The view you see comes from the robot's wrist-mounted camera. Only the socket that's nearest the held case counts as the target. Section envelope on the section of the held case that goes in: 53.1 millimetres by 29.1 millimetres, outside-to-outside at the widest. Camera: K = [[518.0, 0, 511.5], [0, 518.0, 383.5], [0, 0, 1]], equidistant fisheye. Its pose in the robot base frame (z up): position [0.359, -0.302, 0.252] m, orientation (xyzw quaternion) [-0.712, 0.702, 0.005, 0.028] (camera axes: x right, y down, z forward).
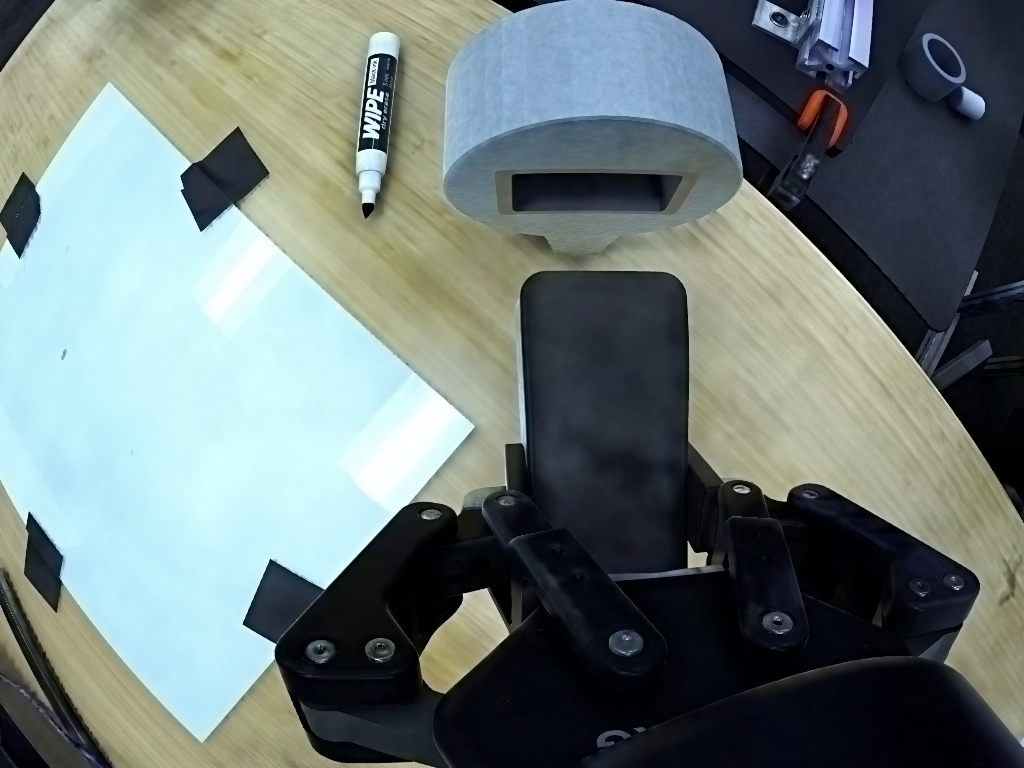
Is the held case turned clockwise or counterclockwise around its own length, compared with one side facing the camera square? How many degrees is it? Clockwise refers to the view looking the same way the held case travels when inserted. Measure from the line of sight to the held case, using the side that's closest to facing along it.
10.5° clockwise

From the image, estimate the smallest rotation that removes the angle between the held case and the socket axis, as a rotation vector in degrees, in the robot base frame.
[0, -2, 0]

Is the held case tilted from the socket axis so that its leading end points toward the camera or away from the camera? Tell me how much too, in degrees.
1.9° away

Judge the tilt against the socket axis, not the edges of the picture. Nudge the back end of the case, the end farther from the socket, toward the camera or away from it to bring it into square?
Away from it

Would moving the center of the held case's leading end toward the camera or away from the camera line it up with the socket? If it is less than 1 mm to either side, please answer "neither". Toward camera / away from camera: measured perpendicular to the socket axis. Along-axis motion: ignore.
away

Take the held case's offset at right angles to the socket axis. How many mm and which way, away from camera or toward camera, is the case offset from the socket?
6.1 mm toward the camera.

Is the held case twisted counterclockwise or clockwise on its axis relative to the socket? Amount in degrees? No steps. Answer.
3.2° clockwise

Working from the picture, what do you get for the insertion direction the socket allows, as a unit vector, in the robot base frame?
[1.00, 0.03, 0.00]

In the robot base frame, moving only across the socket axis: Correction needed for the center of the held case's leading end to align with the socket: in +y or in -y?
-y

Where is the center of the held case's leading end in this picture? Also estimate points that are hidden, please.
(597, 278)

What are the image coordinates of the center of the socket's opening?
(594, 193)

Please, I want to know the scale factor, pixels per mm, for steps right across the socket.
2.9

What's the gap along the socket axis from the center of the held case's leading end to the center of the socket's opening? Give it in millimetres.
32.7 mm

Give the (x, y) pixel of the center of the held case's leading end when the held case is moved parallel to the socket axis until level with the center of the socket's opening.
(592, 186)

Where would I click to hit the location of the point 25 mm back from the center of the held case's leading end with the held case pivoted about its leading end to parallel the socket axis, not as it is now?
(600, 355)

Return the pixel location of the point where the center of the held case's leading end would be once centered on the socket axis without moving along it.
(599, 283)
